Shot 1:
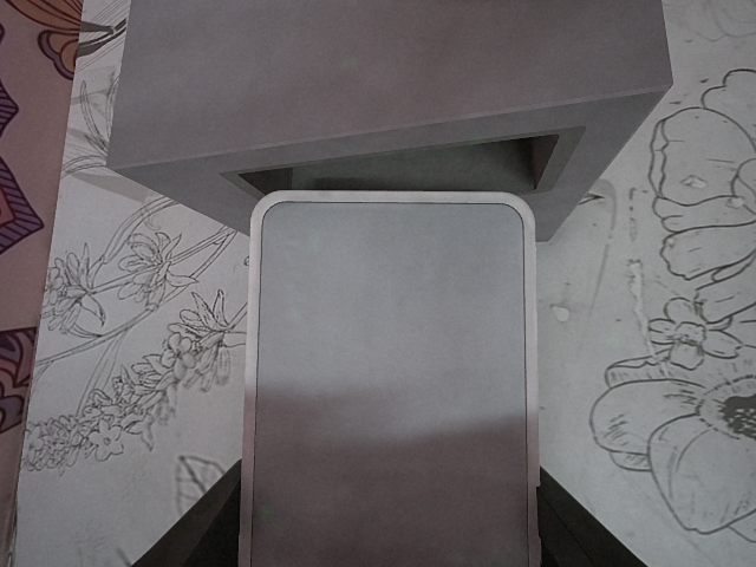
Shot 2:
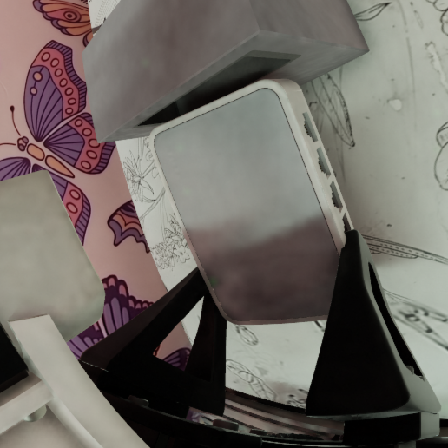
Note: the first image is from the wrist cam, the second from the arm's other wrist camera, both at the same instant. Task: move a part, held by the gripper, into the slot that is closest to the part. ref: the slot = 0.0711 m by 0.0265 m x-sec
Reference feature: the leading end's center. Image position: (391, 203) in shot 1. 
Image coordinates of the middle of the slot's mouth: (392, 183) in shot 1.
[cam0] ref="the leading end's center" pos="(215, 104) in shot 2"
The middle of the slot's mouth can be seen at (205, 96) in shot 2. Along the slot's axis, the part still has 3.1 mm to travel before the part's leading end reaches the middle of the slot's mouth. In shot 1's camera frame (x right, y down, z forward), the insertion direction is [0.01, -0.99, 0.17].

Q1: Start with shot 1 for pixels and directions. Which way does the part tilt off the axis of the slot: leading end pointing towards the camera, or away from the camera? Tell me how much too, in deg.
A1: Towards, 5.5 deg
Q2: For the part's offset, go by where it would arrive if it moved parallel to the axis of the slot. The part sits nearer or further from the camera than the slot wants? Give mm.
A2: Further, 5.6 mm.
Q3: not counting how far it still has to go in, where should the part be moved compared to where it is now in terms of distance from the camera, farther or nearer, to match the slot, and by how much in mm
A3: nearer, 5.6 mm
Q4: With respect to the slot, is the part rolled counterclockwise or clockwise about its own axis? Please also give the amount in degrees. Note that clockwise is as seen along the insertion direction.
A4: Clockwise, 14.0 deg
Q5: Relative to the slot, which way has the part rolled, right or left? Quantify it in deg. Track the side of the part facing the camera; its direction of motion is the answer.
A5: Right, 14.0 deg
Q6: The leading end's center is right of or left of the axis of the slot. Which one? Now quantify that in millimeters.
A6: Left, 0.2 mm
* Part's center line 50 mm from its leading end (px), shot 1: (389, 395)
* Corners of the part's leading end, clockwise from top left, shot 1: (264, 188), (521, 190), (492, 215), (288, 213)
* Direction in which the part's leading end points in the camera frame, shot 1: [0.01, -1.00, 0.07]
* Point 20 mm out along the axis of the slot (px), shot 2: (220, 144)
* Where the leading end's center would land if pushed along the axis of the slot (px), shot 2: (213, 97)
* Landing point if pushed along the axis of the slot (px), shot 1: (391, 192)
